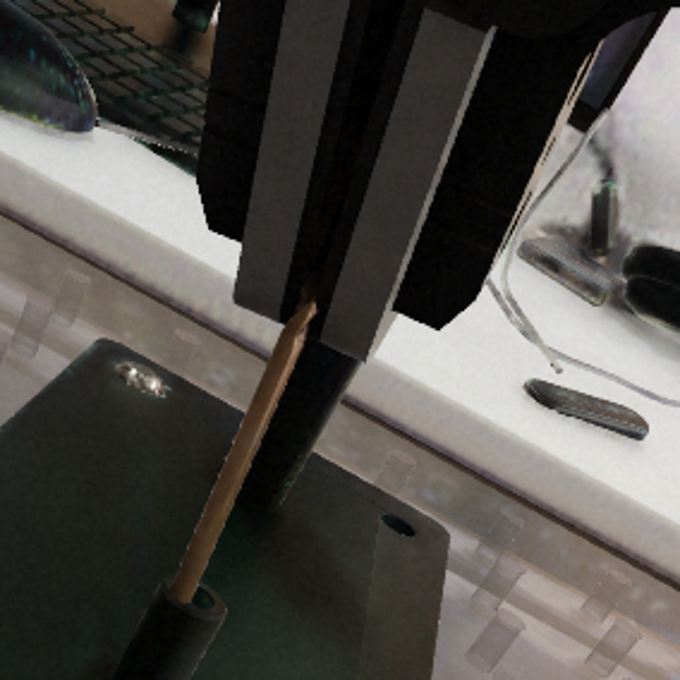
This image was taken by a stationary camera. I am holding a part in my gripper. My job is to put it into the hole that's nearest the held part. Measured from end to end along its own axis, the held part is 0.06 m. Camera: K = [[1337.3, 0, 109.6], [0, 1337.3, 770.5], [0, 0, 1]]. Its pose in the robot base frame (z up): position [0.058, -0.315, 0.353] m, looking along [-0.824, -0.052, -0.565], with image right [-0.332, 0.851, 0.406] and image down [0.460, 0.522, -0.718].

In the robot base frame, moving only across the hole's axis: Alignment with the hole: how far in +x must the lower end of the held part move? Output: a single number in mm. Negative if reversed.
-6.3
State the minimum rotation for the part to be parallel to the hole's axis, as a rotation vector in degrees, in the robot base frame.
[-6, 13, 0]
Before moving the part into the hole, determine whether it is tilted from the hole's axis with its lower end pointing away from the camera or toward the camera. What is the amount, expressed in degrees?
toward, 13.6°
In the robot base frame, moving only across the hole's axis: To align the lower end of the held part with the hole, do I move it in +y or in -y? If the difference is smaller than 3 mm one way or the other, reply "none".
none
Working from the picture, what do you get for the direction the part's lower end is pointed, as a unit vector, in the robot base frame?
[0.23, 0.11, -0.97]
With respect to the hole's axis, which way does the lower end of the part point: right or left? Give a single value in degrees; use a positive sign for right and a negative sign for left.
5.2
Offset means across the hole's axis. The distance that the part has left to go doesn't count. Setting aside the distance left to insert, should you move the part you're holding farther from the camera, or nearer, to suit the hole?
Farther
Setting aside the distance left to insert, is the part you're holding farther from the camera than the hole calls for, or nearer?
Nearer
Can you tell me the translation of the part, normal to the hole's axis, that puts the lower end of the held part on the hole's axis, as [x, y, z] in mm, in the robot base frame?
[-6.3, 0.9, 0.0]
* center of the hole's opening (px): [195, 594]
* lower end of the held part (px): [178, 598]
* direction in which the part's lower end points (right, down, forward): [-0.38, 0.86, 0.35]
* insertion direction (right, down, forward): [-0.41, 0.72, 0.56]
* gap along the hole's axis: 1.7 mm
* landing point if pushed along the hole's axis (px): [171, 611]
